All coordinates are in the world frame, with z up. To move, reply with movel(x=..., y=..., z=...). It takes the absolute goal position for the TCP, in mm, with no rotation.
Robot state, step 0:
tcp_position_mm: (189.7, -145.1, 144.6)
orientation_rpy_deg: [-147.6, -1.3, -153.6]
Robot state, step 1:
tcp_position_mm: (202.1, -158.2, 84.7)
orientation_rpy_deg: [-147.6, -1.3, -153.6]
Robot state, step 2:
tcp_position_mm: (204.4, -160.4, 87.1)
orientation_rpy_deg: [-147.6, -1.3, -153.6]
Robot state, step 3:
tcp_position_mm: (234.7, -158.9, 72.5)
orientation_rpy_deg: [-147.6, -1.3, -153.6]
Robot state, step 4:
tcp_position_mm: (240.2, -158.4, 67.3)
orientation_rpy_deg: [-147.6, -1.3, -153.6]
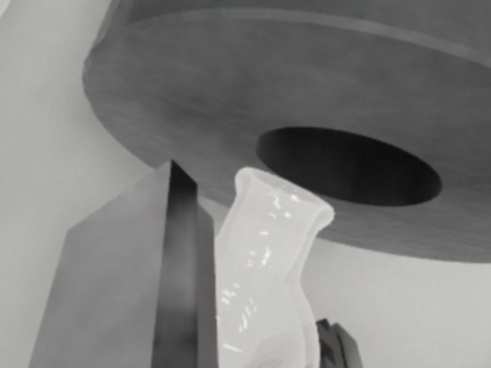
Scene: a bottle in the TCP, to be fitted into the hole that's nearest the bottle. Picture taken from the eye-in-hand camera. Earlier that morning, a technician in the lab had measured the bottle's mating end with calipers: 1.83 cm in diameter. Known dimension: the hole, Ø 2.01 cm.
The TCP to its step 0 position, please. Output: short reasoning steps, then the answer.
Now at (240.2, -158.4, 67.3)
Move by (-50.5, 13.3, 77.3)
x: 240.2 - 50.5 = 189.7
y: -158.4 + 13.3 = -145.1
z: 67.3 + 77.3 = 144.6
So: movel(x=189.7, y=-145.1, z=144.6)
